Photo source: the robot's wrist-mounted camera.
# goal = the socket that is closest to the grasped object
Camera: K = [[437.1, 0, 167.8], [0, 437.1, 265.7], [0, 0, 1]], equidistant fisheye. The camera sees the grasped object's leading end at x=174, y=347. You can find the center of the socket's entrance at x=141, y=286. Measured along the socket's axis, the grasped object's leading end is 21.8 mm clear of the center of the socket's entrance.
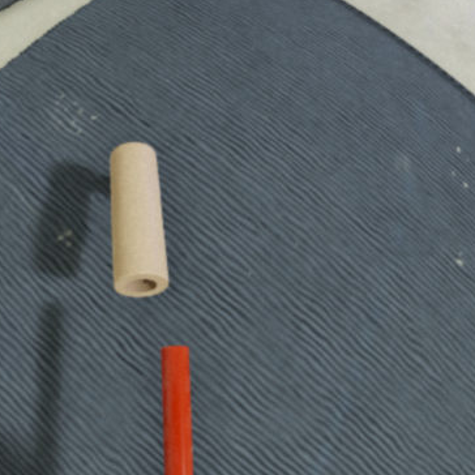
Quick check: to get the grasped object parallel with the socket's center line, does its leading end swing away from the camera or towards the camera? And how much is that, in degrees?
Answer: 9° away
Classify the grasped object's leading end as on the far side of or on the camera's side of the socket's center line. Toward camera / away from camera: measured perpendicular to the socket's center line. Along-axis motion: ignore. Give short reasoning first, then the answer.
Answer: Leading end at x=174, y=347, socket at x=141, y=286
Gap along the axis ≈ 21.8 mm
Pushed straight in, it lands at x=167, y=273
Its miss has a component of 9.9 px towards the camera
Scale that way ≈ 1.48 px/mm
Offset = 9.9 / 1.48 = 6.7 mm
Answer: camera's side
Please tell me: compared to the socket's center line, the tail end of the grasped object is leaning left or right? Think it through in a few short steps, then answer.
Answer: Leading end at x=174, y=347
20 mm back along its center line: x=177, y=423
If it were straight, that would be at x=182, y=422
The difference has a component of 4.9 px left
At about 3.93 px/mm, that's 4.9 / 3.93 = 1.2 mm
Its tail end leans asin(1.2 / 20) = 3° that way, so its leading end points right
Answer: left
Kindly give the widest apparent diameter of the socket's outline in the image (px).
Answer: 31
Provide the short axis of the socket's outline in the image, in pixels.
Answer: 13
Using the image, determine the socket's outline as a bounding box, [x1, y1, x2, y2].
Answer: [125, 279, 157, 292]
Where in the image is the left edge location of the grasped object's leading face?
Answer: x=160, y=348
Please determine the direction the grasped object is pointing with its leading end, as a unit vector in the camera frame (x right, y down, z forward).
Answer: [-0.03, -0.95, 0.31]
